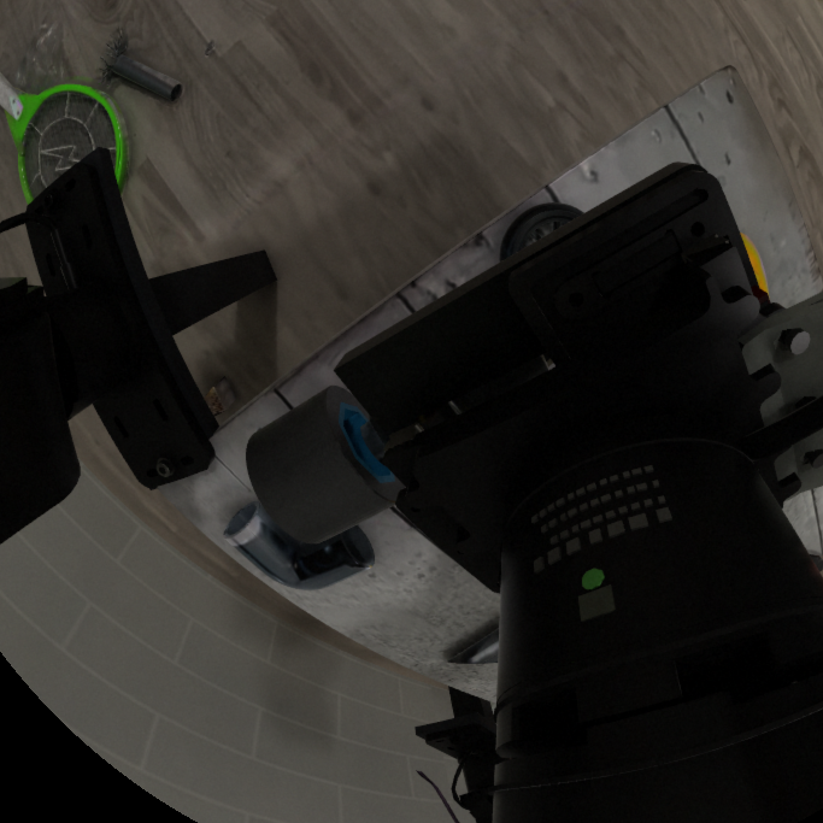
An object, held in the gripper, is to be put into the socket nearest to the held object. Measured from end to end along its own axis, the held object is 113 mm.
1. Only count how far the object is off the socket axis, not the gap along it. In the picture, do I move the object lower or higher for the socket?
Move it higher in the picture.
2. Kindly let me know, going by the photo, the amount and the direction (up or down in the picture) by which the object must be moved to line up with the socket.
Up, 3.4 mm
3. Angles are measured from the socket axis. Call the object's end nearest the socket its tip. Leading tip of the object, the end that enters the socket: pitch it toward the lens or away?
Away
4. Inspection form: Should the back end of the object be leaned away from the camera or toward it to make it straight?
The back end should be leaned 2° toward the camera.
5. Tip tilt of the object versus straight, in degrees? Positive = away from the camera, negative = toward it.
-2°
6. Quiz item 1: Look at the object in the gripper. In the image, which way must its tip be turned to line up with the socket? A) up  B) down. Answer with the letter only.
A
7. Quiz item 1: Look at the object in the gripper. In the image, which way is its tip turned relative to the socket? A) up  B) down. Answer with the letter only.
B
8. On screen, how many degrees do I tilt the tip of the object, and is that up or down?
5°, up
